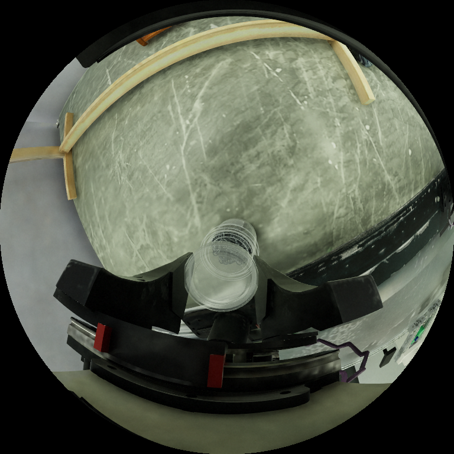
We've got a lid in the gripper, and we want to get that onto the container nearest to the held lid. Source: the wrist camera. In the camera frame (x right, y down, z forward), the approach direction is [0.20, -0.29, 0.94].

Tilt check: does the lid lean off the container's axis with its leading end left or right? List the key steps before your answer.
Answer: Leading end at (221, 275)
10 mm back along its center line: (220, 280)
If it were straight, that would be at (218, 282)
The difference has a component of 1.0 px right
At about 1.3 px/mm, that's 1.0 / 1.3 = 0.8 mm
Its tail end leans asin(0.8 / 10) = 5° that way, so its leading end points left
Final answer: Left
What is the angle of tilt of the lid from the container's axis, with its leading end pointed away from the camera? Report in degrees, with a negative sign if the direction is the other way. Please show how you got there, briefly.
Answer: If it were straight, the lid would be seen about 37° from end-on
It's seen about 24° from end-on
Its tail end leans 37 - 24 = 13° towards the camera, so its leading end points away from the camera
Final answer: 13
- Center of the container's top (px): (228, 256)
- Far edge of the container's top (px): (220, 275)
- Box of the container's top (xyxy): [204, 233, 253, 276]
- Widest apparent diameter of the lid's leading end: 70 px
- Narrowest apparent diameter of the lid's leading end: 63 px
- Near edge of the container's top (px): (236, 234)
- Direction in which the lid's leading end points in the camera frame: [0.04, -0.11, 0.99]
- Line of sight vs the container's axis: 30°
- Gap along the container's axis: 28.9 mm
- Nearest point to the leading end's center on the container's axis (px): (221, 272)
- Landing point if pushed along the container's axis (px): (227, 259)
